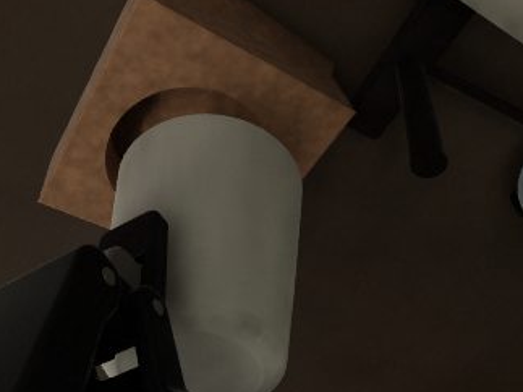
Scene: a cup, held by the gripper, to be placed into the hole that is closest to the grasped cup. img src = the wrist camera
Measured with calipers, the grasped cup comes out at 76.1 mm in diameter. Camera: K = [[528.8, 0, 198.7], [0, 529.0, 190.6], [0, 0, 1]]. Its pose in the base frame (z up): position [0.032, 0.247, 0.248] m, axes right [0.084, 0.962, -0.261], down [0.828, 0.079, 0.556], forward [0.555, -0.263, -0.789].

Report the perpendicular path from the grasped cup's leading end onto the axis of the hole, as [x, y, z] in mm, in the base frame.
[9.9, -7.5, 2.3]
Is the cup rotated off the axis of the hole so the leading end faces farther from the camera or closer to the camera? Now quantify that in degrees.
closer, 5°
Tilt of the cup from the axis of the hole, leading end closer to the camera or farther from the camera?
closer
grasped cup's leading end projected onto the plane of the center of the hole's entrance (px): (202, 144)
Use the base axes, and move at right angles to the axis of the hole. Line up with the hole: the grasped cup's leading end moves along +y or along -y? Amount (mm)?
-y, 8 mm
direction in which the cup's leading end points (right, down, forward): [0.09, -0.65, 0.76]
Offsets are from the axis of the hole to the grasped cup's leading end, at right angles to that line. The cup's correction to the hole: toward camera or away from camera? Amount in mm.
Away from camera, 10 mm.
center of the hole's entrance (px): (188, 163)
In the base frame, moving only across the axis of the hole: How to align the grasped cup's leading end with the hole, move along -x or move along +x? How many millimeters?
+x, 10 mm
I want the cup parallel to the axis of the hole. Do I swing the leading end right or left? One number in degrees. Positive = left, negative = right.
+9
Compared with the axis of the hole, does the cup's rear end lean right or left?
left
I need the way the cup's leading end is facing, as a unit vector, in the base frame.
[-0.11, -0.17, -0.98]
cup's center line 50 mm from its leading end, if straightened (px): (220, 276)
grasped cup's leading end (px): (209, 191)
